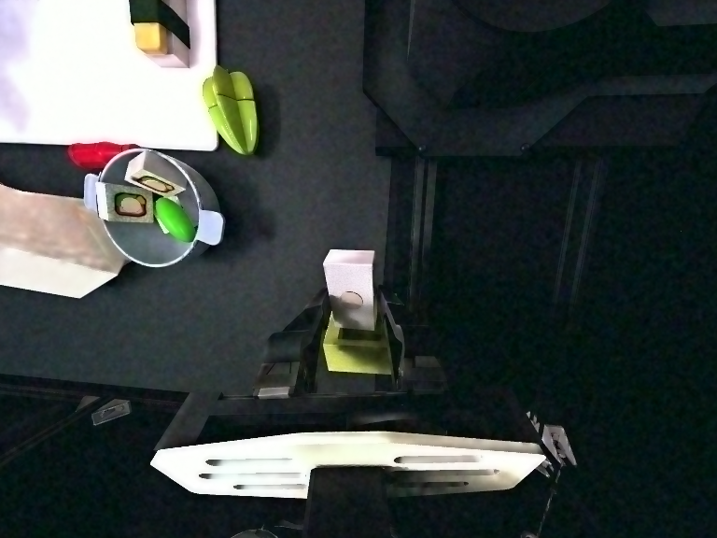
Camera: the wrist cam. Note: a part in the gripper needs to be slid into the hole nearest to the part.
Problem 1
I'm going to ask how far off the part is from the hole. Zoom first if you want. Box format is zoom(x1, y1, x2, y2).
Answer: zoom(270, 220, 420, 370)
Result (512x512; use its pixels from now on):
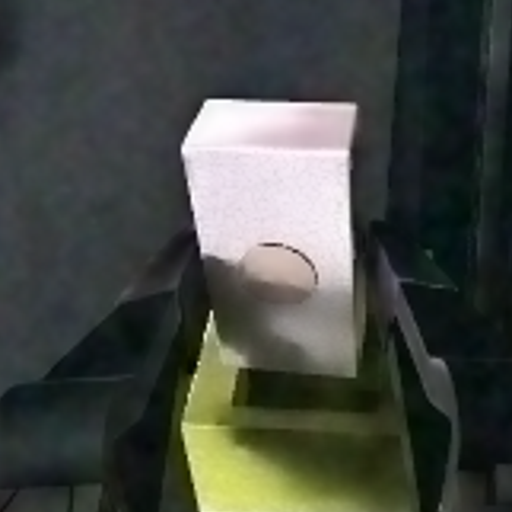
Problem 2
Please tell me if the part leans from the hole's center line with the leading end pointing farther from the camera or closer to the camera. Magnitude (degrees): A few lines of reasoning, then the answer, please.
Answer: If it were straight, the part would be seen about 42° from end-on
It's seen about 42° from end-on
Its back end leans 42 - 42 = 0°
=> 0 degrees
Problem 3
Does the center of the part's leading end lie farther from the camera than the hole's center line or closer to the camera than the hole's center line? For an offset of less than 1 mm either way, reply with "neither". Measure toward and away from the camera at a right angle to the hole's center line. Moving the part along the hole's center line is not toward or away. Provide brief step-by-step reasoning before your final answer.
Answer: Leading end at [295, 343], hole at [307, 376]
Gap along the axis ≈ 1.4 mm
Pushed straight in, it lands at [295, 347]
Its miss has a component of 29.4 px farther from the camera
Scale that way ≈ 2.94 px/mm
Offset = 29.4 / 2.94 = 10.0 mm
=> farther
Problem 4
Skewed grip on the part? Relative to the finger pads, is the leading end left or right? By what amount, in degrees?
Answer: 2 degrees right
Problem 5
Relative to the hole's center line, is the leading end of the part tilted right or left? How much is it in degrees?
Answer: 1 degree right
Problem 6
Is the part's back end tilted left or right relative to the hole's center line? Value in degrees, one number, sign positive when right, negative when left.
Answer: -1
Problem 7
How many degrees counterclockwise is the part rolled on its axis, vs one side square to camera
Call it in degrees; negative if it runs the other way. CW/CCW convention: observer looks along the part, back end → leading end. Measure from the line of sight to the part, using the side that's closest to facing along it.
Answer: -15
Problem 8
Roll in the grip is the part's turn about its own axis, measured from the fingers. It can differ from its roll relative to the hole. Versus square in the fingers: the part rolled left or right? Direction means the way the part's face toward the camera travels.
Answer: left
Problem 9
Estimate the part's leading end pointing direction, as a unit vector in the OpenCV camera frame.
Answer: [0.07, 0.82, 0.57]
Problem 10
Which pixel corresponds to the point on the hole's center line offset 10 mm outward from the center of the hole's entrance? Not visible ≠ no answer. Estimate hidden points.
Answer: [306, 349]
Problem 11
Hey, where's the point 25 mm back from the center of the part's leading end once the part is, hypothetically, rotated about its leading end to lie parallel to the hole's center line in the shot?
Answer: [290, 274]
